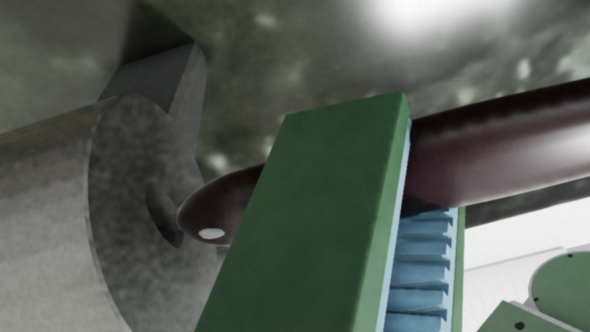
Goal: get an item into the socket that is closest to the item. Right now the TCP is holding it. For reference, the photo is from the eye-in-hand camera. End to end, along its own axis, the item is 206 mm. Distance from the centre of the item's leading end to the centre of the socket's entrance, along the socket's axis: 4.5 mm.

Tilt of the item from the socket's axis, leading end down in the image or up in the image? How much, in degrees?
Up, 0.6°
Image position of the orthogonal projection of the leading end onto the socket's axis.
(183, 210)
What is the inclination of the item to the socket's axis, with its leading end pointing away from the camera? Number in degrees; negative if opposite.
19.7
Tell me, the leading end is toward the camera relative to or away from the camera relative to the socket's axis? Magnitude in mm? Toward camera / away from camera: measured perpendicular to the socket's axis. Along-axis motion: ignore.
Toward, 0.4 mm
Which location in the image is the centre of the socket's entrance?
(165, 215)
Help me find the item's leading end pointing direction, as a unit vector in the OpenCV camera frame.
[-0.82, 0.32, 0.48]
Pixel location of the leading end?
(185, 225)
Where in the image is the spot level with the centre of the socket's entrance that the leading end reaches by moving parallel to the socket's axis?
(167, 229)
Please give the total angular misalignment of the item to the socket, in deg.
19.7°
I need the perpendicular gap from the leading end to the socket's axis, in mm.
3.4 mm
